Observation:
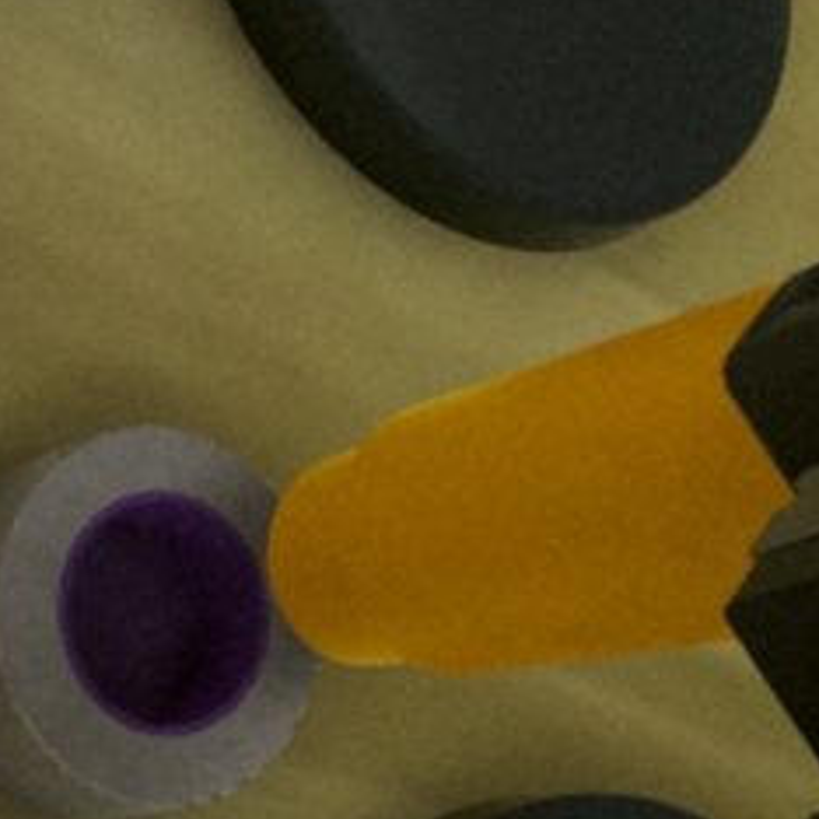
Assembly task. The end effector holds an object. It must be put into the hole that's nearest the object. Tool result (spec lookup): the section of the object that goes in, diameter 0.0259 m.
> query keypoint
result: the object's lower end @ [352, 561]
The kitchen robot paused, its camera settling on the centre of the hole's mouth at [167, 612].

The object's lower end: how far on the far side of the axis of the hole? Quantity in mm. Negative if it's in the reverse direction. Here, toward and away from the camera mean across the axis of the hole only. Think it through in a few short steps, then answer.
Leading end at [352, 561], hole at [167, 612]
Gap along the axis ≈ 16.7 mm
Pushed straight in, it lands at [271, 583]
Its miss has a component of 108.1 px to the far side
Scale that way ≈ 6.99 px/mm
Offset = 108.1 / 6.99 = 15.5 mm
So: 15.5
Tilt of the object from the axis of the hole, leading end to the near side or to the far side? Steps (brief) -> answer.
Leading end at [352, 561]
50 mm back along its center line: [633, 494]
If it were straight, that would be at [643, 480]
The difference has a component of 12.6 px to the near side
At about 6.94 px/mm, that's 12.6 / 6.94 = 1.8 mm
Its tail end leans asin(1.8 / 50) = 2° that way, so its leading end points to the far side
So: far side
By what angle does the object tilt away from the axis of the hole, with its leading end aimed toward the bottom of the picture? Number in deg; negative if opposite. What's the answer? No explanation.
-1
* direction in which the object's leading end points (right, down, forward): [-0.64, 0.24, 0.73]
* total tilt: 2°
